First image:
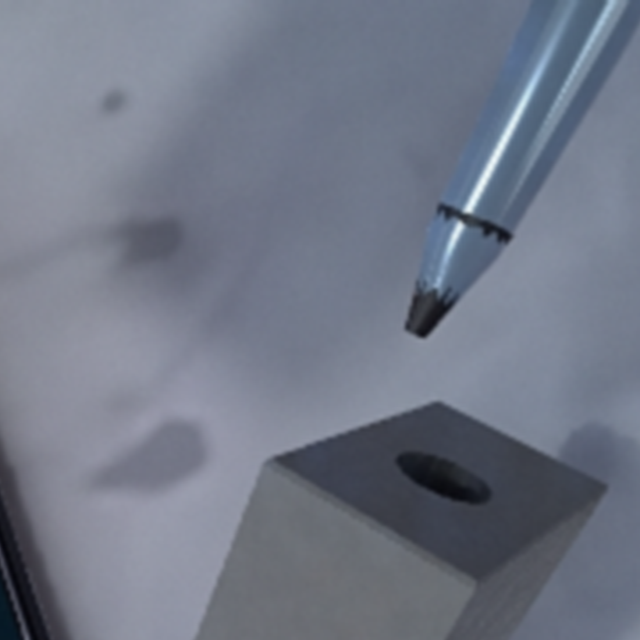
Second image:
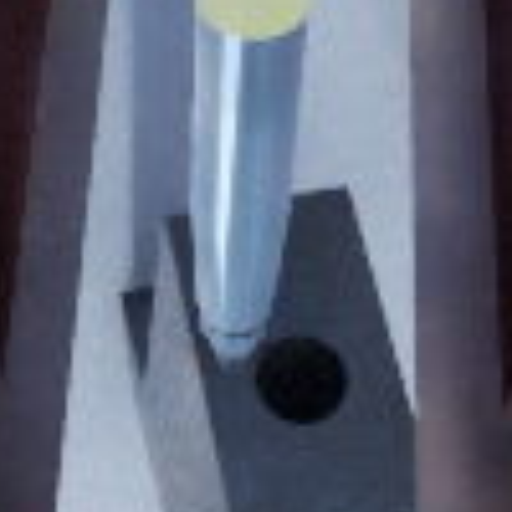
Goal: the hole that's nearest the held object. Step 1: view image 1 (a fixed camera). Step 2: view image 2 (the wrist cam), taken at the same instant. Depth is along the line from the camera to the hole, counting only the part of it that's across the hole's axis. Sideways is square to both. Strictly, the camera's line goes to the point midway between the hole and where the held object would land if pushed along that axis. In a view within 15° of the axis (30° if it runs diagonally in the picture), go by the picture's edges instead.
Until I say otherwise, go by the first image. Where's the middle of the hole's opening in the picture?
[444, 476]
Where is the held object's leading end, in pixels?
[414, 334]
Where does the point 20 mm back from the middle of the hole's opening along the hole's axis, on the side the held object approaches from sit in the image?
[554, 268]
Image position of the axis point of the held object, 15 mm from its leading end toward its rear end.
[504, 165]
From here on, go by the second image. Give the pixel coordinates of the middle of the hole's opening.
[301, 379]
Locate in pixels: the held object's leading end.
[231, 362]
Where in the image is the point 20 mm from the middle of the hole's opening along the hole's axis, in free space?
[326, 304]
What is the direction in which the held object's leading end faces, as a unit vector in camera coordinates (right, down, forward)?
[-0.04, 0.68, 0.74]
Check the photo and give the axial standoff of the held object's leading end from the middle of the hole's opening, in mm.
10.7
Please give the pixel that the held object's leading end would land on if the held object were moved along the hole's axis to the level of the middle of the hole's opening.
[223, 399]
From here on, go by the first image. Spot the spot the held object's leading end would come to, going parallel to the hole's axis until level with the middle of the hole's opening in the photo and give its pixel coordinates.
[367, 437]
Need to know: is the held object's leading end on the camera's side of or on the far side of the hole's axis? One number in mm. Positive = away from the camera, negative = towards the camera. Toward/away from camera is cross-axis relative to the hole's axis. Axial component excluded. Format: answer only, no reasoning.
2.0
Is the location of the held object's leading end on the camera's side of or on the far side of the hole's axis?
Far side
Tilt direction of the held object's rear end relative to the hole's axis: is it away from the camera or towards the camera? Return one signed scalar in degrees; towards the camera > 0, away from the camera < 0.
-11
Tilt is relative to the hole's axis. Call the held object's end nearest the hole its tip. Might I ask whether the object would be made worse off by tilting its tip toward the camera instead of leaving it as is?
Yes
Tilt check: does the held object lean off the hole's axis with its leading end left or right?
Left
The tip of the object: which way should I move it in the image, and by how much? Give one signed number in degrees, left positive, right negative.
-3°
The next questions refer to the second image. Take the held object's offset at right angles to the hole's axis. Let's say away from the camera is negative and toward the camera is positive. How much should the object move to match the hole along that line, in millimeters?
-4.6 mm
